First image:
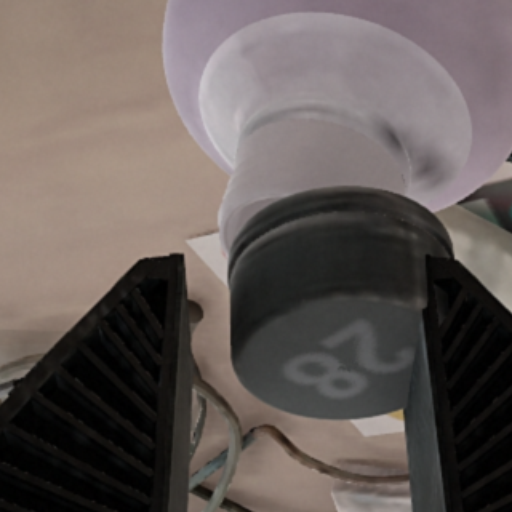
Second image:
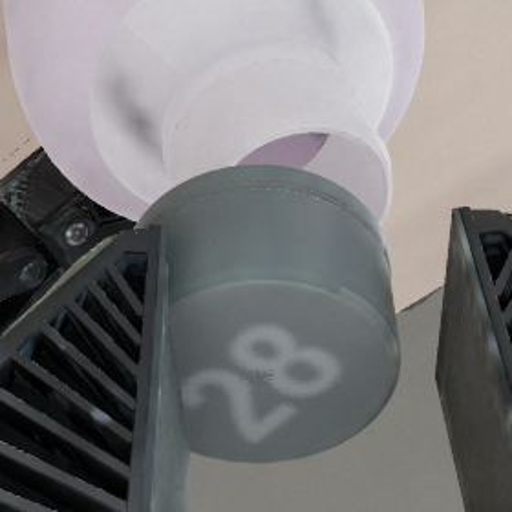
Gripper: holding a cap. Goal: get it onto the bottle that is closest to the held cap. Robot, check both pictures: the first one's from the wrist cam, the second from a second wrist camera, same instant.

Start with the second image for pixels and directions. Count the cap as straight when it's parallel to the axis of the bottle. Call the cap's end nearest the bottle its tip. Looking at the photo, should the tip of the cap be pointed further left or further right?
It should be pointed further left.
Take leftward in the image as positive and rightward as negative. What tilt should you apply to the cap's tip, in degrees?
12°
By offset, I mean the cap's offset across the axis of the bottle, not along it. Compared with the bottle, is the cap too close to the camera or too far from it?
Too far
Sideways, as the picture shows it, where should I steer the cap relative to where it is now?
Further right
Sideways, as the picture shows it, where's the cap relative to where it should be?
Too far left
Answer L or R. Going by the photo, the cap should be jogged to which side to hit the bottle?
R
